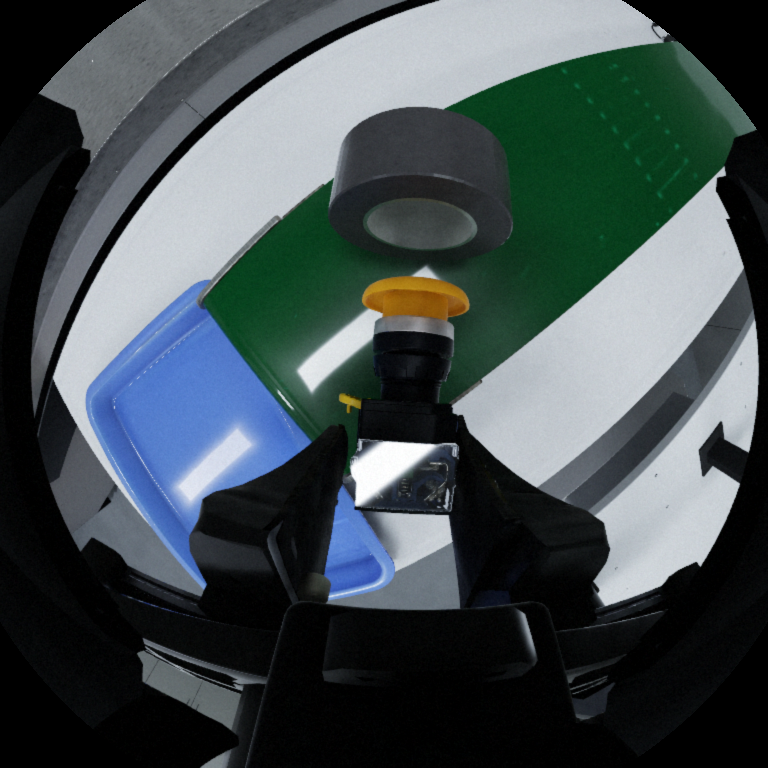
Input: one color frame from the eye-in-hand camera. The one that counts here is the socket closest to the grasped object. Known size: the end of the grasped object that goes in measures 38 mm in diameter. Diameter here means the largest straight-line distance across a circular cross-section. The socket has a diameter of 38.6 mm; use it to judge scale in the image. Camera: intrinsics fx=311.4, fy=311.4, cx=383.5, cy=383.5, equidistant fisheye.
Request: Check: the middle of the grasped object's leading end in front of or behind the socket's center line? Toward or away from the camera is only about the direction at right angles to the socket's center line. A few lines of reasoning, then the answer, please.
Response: Leading end at [416, 290], socket at [419, 228]
Gap along the axis ≈ 23.8 mm
Pushed straight in, it lands at [419, 232]
Its miss has a component of 4.2 px away from the viewer
Scale that way ≈ 1.19 px/mm
Offset = 4.2 / 1.19 = 3.5 mm
Answer: behind
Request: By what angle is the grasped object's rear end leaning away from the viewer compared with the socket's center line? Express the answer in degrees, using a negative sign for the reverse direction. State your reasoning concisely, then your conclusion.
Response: If it were straight, the grasped object would be seen about 74° from end-on
It's seen about 71° from end-on
Its rear end leans 74 - 71 = 3° toward the viewer, so its leading end points away from the viewer
Answer: -3
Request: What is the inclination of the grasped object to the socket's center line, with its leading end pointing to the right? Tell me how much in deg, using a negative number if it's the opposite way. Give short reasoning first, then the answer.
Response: Leading end at [416, 290]
50 mm back along its center line: [407, 431]
If it were straight, that would be at [404, 430]
The difference has a component of 2.7 px to the right
At about 2.86 px/mm, that's 2.7 / 2.86 = 0.9 mm
Its rear end leans asin(0.9 / 50) = 1° that way, so its leading end points to the left
Answer: -1
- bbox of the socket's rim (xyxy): [367, 200, 472, 248]
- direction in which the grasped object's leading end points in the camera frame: [0.07, -1.00, 0.03]
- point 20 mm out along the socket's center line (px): [416, 277]
